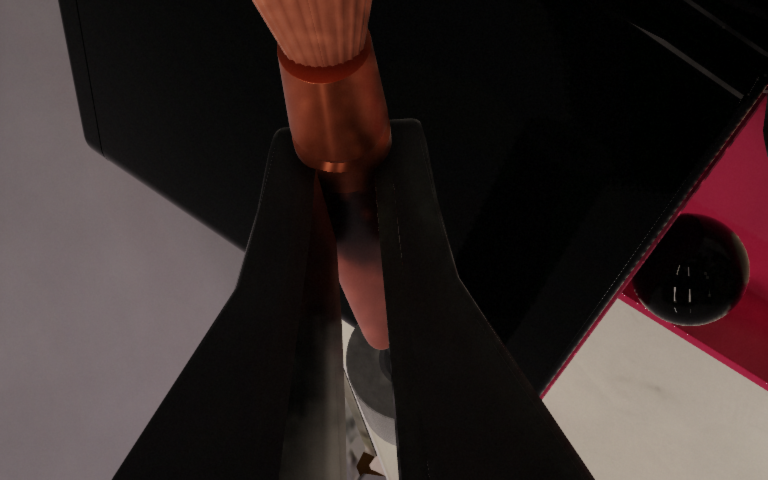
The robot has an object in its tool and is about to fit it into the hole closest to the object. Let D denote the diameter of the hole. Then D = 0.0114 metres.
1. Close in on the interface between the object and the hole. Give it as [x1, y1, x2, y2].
[320, 270, 490, 440]
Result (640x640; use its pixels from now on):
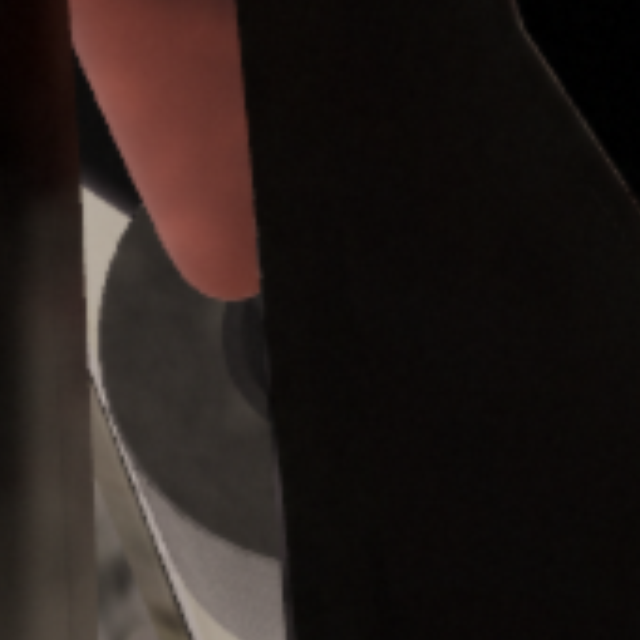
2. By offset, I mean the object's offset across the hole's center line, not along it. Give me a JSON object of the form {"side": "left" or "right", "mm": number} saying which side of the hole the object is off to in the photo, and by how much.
{"side": "left", "mm": 5}
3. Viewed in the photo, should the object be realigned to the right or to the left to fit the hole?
Right
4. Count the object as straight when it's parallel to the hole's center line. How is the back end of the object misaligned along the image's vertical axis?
Tilted up
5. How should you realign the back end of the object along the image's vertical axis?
Tilt it down
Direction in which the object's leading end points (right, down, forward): [0.06, 0.42, 0.90]
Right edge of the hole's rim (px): [425, 330]
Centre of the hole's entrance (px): [332, 331]
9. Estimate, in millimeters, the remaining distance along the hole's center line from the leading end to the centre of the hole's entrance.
Hard to tell when looking along the axis: about 22 to 42 mm. A look from the side would settle it.
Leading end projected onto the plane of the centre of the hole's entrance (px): [250, 354]
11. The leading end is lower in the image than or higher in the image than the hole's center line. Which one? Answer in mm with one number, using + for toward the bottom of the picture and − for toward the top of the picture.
1
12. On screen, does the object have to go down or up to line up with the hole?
Up
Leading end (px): [233, 251]
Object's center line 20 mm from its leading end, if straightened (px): [216, 154]
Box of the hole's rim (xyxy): [240, 241, 424, 422]
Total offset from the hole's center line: 5 mm
